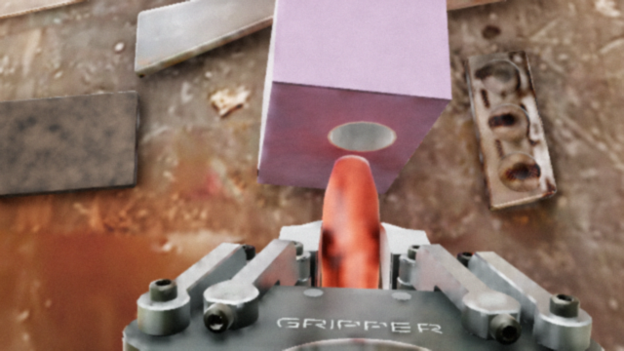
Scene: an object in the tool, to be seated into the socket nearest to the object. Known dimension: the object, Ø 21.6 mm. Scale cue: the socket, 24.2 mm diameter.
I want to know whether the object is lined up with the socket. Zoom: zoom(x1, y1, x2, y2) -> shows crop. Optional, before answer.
zoom(220, 61, 510, 351)
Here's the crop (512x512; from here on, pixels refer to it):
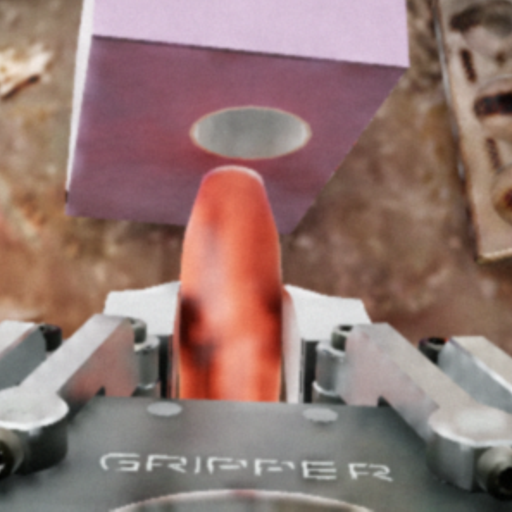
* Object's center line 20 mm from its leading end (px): (231, 260)
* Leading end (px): (232, 182)
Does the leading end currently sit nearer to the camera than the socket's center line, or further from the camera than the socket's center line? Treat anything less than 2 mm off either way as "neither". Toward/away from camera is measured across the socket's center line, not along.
Further
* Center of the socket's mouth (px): (250, 134)
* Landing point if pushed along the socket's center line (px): (232, 158)
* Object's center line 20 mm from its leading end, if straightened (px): (231, 266)
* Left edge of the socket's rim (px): (193, 134)
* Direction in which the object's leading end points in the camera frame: [0.05, -0.85, 0.52]
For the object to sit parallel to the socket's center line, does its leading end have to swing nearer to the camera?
Yes
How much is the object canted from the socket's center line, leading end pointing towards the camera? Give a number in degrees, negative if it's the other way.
-8.8
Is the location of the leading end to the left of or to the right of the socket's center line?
Left
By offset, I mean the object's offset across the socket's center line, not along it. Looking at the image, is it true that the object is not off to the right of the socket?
Yes
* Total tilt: 8.8 deg
